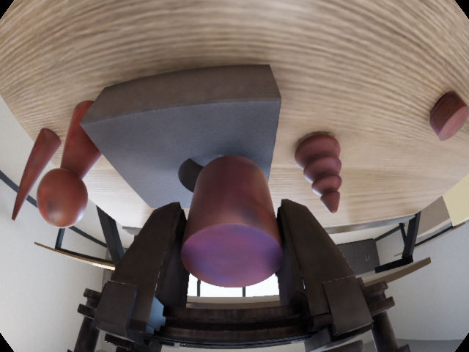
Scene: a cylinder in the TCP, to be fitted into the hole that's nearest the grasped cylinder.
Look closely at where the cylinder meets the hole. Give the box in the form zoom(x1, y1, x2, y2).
zoom(90, 112, 330, 352)
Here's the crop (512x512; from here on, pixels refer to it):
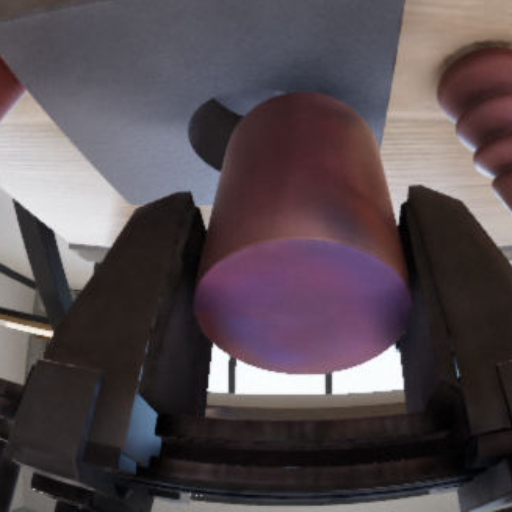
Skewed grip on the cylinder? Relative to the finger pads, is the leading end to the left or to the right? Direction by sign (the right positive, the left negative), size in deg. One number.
0
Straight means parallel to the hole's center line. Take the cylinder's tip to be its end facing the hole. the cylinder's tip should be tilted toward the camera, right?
yes
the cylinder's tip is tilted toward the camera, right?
no
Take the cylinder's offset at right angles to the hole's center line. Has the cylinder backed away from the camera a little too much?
No
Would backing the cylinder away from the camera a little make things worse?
No
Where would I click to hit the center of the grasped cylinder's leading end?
(303, 170)
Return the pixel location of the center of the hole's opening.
(262, 144)
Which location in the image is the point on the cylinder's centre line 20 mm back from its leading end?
(302, 234)
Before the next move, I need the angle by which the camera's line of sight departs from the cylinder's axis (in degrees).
38°
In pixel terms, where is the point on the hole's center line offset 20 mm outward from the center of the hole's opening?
(259, 213)
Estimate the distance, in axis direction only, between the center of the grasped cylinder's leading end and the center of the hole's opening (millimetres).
13.3 mm
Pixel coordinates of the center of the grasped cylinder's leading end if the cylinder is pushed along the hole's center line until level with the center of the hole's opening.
(302, 123)
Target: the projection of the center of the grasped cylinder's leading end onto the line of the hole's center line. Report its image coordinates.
(260, 189)
